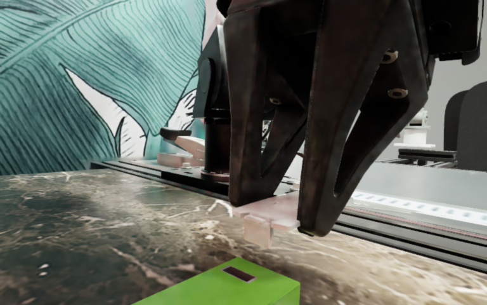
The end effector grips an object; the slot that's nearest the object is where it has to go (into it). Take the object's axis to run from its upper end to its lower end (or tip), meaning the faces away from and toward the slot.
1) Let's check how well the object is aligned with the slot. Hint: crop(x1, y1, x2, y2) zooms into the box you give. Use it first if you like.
crop(210, 180, 330, 300)
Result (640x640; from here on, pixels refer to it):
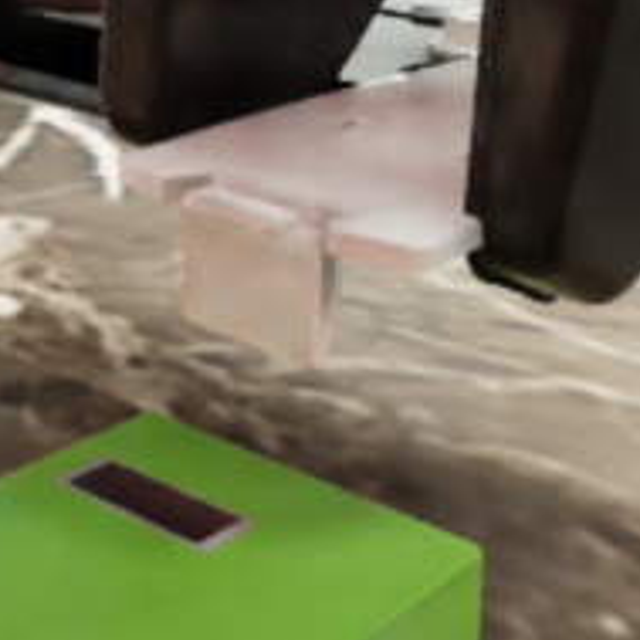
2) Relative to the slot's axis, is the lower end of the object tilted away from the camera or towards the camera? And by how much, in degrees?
away, 1°
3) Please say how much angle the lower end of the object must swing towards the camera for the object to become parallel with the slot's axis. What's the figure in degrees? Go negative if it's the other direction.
+1
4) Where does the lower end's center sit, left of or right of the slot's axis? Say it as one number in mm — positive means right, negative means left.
+6.1
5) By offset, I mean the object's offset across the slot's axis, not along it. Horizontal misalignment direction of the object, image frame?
right
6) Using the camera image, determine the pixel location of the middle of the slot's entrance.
(152,500)
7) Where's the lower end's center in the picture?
(253,342)
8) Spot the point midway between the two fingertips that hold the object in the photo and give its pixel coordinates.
(367,202)
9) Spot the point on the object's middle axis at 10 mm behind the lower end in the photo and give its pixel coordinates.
(261,190)
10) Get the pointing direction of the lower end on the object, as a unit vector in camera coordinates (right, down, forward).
[-0.05, 0.99, 0.09]
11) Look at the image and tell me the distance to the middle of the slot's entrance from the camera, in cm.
10.9 cm
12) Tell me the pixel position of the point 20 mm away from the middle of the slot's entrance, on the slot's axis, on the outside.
(163,198)
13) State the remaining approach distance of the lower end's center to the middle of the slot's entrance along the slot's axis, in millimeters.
11.0 mm
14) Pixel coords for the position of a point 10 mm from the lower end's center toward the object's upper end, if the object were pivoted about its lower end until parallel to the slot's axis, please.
(259,189)
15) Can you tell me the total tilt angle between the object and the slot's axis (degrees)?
1°
